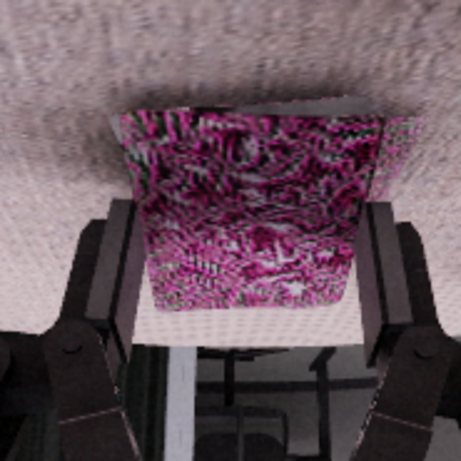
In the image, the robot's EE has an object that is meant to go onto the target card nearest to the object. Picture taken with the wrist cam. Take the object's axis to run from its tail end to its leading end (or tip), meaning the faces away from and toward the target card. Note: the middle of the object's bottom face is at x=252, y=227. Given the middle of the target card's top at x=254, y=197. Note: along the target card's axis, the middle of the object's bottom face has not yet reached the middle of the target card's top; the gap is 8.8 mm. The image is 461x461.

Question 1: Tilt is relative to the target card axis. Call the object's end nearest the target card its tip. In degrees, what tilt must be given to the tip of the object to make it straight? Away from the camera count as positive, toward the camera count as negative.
-11.7°
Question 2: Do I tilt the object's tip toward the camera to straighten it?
Yes.
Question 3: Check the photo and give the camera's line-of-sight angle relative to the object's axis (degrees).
55.2
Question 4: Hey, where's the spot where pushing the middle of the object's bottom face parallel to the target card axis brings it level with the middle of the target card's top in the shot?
x=251, y=197
